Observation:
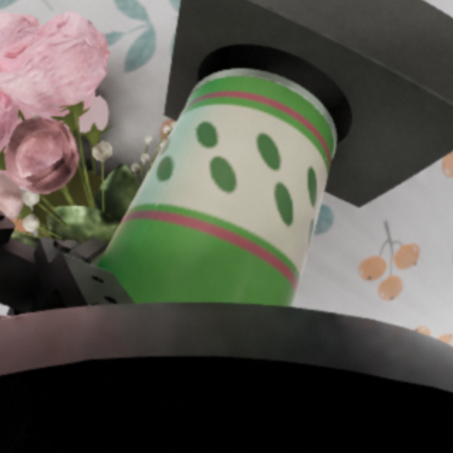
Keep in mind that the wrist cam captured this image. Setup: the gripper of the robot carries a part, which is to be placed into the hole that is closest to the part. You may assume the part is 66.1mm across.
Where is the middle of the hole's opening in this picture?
(272, 104)
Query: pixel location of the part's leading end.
(260, 128)
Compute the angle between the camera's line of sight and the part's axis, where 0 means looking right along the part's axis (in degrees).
50.8
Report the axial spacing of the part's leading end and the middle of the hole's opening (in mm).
10
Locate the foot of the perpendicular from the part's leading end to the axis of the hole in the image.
(264, 123)
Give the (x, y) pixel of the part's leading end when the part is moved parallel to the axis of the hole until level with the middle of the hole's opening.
(268, 110)
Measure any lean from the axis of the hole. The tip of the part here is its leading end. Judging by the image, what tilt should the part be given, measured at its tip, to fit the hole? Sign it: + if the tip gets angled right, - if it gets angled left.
1.9°
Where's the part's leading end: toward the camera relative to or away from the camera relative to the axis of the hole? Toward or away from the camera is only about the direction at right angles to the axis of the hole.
Away
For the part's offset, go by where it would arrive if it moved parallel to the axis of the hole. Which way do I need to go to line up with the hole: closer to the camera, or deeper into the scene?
Closer to the camera.
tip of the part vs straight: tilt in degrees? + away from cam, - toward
+9.5°
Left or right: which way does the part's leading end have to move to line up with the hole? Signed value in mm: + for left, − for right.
-1
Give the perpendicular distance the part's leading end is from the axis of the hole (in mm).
6
